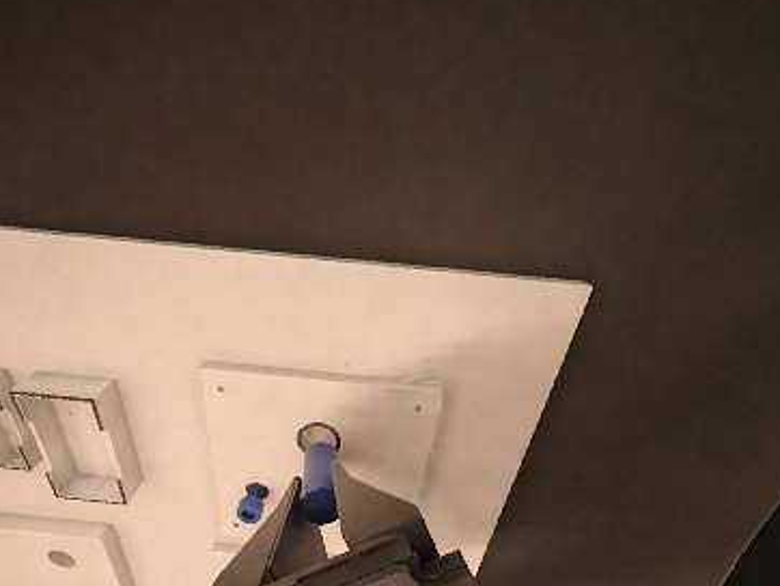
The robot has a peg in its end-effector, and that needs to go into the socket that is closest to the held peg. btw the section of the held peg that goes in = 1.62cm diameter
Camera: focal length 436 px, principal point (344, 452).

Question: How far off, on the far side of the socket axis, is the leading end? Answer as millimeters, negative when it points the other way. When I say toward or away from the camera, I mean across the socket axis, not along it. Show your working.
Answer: Leading end at (320, 457), socket at (318, 441)
Gap along the axis ≈ 5.9 mm
Pushed straight in, it lands at (322, 450)
Its miss has a component of 8.2 px away from the camera
Scale that way ≈ 1.63 px/mm
Offset = 8.2 / 1.63 = 5.0 mm
Final answer: 5.0
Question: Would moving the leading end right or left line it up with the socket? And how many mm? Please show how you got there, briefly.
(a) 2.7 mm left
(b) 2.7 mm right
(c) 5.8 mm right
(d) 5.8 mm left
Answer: Leading end at (320, 457), socket at (318, 441)
Gap along the axis ≈ 5.9 mm
Pushed straight in, it lands at (322, 450)
Its miss has a component of 5.5 px right
Scale that way ≈ 2.04 px/mm
Offset = 5.5 / 2.04 = 2.7 mm
Final answer: a
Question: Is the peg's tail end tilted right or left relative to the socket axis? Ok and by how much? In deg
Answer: Right, 4 deg
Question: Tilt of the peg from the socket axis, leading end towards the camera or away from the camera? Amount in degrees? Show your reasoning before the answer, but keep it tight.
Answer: Leading end at (320, 457)
50 mm back along its center line: (322, 507)
If it were straight, that would be at (306, 535)
The difference has a component of 25.5 px towards the camera
At about 1.8 px/mm, that's 25.5 / 1.8 = 14.2 mm
Its tail end leans asin(14.2 / 50) = 16° that way, so its leading end points away from the camera
Final answer: Away, 16 deg
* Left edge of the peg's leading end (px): (304, 454)
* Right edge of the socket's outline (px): (335, 444)
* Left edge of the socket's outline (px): (301, 437)
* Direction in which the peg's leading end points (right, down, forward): [-0.06, -0.37, 0.93]
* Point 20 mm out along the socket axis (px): (313, 466)
